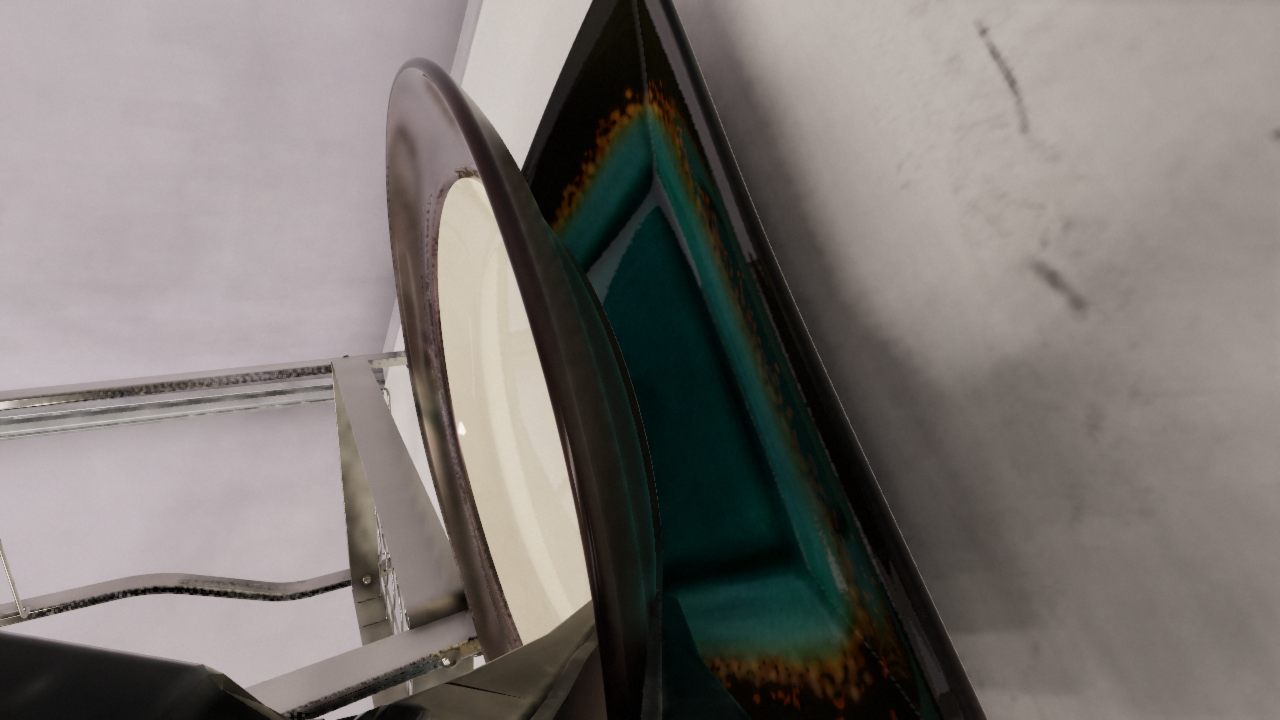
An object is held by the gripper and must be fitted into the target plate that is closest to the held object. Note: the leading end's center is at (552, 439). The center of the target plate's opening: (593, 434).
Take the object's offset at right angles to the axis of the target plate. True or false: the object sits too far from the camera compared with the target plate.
True

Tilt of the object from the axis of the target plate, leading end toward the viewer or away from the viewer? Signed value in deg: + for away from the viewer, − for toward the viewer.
-6

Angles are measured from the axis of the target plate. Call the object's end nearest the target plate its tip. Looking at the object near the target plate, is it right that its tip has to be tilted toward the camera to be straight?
No
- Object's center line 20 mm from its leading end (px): (494, 454)
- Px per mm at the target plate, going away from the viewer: 1.3
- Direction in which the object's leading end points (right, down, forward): [0.87, -0.18, 0.45]
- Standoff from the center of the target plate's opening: 14 mm
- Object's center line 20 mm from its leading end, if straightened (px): (495, 450)
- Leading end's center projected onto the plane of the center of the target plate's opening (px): (590, 432)
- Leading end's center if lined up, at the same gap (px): (555, 442)
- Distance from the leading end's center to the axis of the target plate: 2 mm
